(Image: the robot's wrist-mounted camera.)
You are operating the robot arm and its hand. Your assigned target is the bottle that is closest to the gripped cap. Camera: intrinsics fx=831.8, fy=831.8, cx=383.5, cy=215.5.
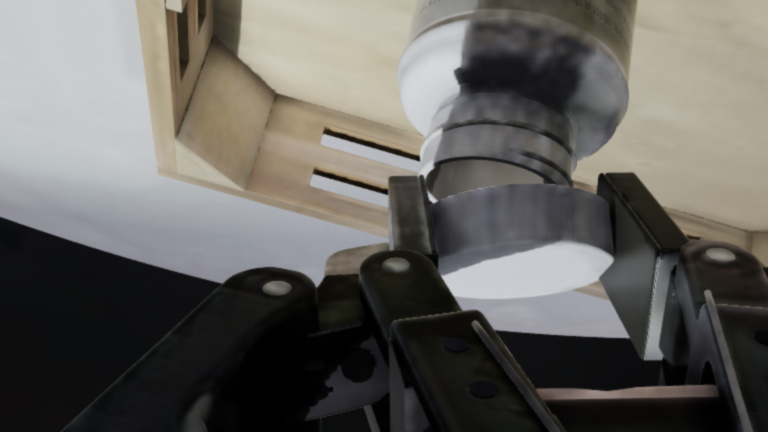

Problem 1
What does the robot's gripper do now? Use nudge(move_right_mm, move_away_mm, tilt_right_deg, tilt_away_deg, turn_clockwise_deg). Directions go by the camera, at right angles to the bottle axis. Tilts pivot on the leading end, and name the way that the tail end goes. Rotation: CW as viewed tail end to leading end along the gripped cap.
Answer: nudge(-5.0, 17.6, -13, -4, 0)
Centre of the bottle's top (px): [491, 193]
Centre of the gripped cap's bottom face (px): [510, 220]
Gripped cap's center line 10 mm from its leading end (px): [514, 267]
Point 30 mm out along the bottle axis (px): [469, 315]
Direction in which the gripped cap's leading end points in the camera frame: [-0.03, -0.94, 0.35]
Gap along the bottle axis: 14.1 mm
